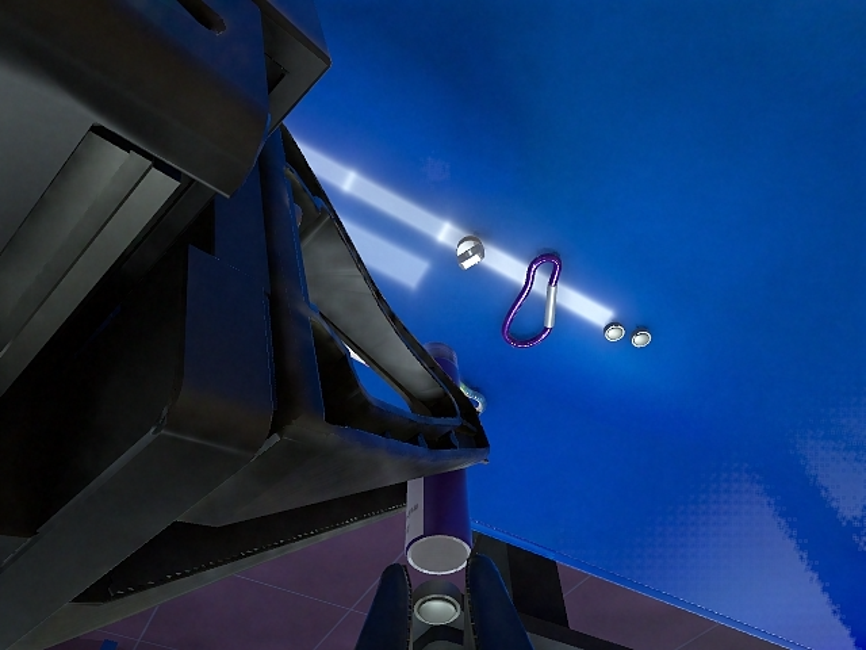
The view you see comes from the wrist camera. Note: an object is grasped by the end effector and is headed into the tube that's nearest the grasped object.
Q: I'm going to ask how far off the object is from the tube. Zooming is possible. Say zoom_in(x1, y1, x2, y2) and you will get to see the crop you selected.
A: zoom_in(370, 510, 510, 650)
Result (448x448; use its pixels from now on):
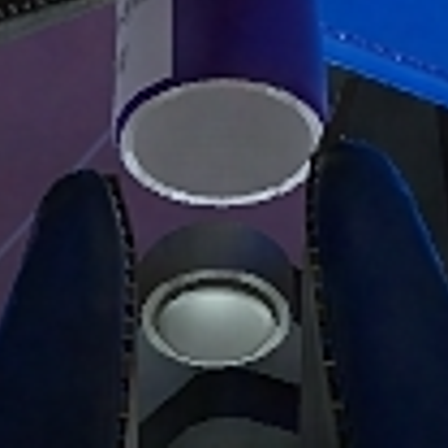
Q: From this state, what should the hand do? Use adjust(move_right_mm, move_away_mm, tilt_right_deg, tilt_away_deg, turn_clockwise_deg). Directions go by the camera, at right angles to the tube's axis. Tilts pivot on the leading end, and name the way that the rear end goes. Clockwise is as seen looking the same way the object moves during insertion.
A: adjust(0.5, -1.7, -1, 6, 0)
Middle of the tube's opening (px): (222, 142)
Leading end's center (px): (215, 269)
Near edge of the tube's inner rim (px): (222, 86)
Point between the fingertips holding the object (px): (218, 231)
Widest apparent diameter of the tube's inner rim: 180 px
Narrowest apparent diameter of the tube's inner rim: 108 px
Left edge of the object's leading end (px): (137, 270)
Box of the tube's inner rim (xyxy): [132, 87, 312, 195]
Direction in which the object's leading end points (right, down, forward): [-0.01, -0.47, 0.88]
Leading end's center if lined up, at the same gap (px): (223, 253)
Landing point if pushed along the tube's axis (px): (214, 159)
